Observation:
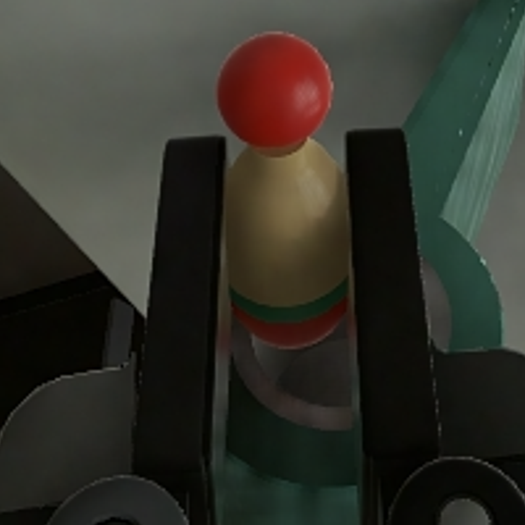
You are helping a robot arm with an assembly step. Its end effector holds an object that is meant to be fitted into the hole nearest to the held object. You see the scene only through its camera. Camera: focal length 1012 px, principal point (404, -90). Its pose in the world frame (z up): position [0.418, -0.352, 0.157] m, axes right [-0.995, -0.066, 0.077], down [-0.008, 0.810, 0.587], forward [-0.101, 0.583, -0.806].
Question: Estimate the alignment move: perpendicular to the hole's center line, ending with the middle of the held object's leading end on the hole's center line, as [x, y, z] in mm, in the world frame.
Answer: [-5.5, -0.3, -0.7]

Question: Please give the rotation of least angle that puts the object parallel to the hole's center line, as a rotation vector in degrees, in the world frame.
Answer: [-2, 0, 0]

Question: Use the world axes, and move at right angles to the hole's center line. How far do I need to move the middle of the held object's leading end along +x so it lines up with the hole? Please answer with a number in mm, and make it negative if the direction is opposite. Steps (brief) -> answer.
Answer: Move right ≈ 5.5 mm, along [-1.00, -0.06, -0.06]
Move to the far side ≈ 0.3 mm, along [0.06, 0.00, -1.00]
x: 5.5 × -1.0 + 0.3 × 0.06 = -5.5 mm
So: -5.5

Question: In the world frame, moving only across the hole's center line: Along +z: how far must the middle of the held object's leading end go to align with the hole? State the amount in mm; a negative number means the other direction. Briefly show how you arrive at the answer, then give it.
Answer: Move right ≈ 5.5 mm, along [-1.00, -0.06, -0.06]
Move to the far side ≈ 0.3 mm, along [0.06, 0.00, -1.00]
z: 5.5 × -0.06 + 0.3 × -1.0 = -0.6 mm
So: -0.6

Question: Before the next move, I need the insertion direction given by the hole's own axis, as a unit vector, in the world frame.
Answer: [-0.06, 1.00, 0.00]

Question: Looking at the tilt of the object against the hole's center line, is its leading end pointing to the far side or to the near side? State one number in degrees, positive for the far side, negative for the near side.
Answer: -2

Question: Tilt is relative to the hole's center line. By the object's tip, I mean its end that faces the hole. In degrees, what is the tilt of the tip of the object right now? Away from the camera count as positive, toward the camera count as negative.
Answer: -2°
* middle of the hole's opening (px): (341, 319)
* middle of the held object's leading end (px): (294, 304)
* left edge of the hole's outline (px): (250, 330)
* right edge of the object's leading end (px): (348, 297)
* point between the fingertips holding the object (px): (289, 181)
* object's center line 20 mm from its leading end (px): (283, 192)
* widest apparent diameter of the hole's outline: 180 px
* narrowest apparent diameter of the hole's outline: 162 px
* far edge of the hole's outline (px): (333, 243)
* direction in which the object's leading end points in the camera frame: [0.00, 0.83, 0.56]
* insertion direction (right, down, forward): [-0.01, 0.81, 0.59]
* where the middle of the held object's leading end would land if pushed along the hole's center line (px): (296, 327)
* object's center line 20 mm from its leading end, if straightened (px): (283, 197)
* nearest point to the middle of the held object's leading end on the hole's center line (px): (339, 296)
